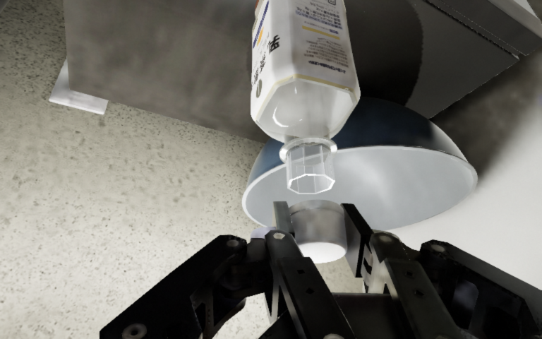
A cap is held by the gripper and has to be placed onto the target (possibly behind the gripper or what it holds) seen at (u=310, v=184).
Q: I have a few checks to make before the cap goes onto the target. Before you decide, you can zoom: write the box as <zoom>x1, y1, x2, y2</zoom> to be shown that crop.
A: <zoom>240, 170, 370, 300</zoom>
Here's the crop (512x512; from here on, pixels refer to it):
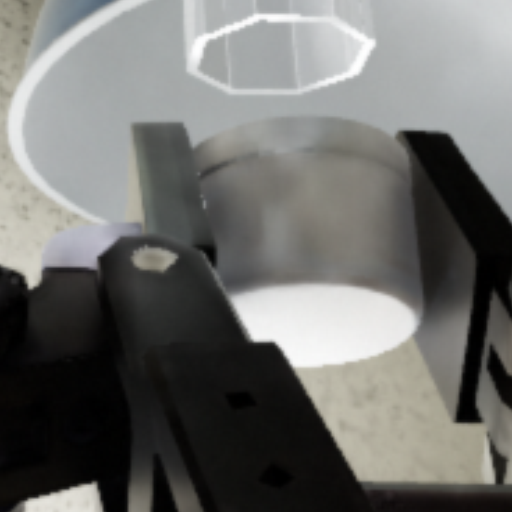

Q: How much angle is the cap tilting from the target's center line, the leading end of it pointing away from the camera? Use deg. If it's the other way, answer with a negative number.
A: +8

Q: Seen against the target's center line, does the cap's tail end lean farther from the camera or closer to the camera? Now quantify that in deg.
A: closer, 8°

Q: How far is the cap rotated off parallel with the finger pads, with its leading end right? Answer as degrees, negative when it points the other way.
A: 0

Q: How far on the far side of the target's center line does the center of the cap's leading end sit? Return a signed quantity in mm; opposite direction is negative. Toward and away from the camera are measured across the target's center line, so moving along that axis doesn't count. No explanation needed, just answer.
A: +4.1

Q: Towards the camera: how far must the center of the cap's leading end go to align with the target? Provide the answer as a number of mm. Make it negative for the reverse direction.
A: +4.1

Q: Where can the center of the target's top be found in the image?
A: (278, 57)

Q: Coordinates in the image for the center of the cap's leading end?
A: (291, 173)

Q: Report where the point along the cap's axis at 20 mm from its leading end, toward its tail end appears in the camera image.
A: (303, 315)

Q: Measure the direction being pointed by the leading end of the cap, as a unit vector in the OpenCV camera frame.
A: [0.00, -0.80, 0.60]

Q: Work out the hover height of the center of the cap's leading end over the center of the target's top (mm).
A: 15.5 mm

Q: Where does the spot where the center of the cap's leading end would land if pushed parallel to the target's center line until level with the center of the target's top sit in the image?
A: (282, 69)

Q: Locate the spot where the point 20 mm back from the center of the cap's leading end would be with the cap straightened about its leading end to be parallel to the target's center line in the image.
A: (303, 322)

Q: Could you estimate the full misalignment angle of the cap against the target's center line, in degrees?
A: 8°
